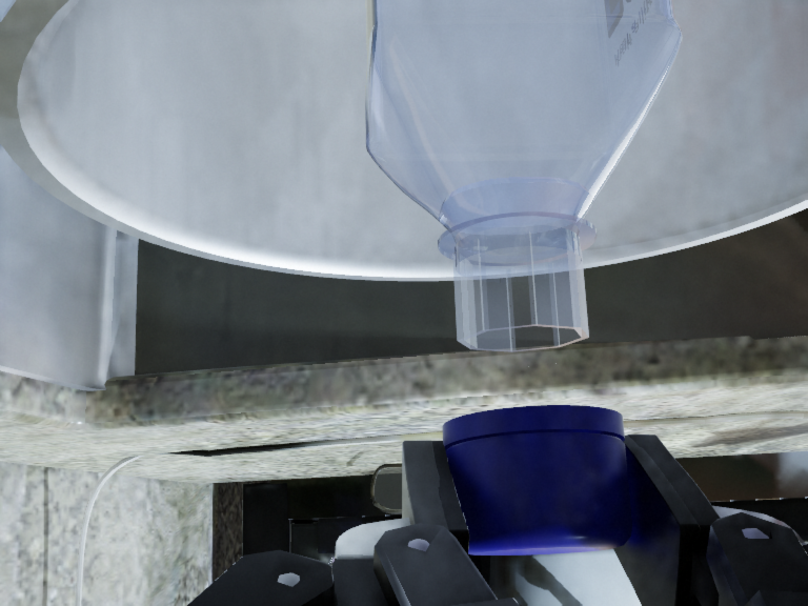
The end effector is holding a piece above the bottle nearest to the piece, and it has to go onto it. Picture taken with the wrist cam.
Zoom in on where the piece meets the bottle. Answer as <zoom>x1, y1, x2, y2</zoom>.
<zoom>280, 180, 690, 590</zoom>
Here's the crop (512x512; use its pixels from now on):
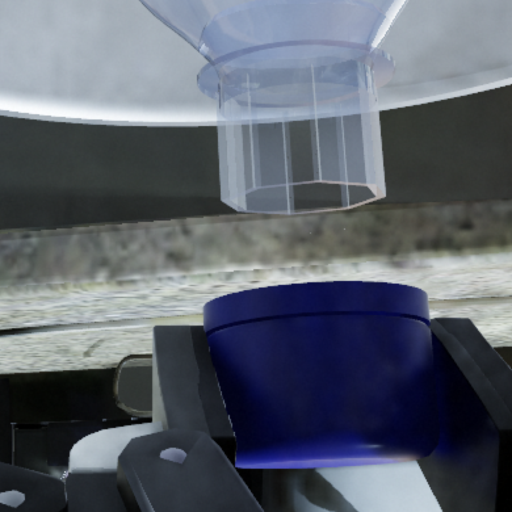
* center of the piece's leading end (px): [313, 303]
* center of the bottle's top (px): [303, 199]
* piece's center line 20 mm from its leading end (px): [325, 448]
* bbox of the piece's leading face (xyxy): [202, 280, 426, 322]
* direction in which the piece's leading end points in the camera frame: [-0.03, -0.95, 0.31]
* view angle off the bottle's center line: 78°
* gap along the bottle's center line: 18.4 mm
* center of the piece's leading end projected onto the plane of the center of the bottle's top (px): [305, 177]

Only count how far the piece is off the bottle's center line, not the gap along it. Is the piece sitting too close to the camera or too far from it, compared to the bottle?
Too close

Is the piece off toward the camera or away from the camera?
toward the camera

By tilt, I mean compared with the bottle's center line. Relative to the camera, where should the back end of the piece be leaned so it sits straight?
Away from the camera
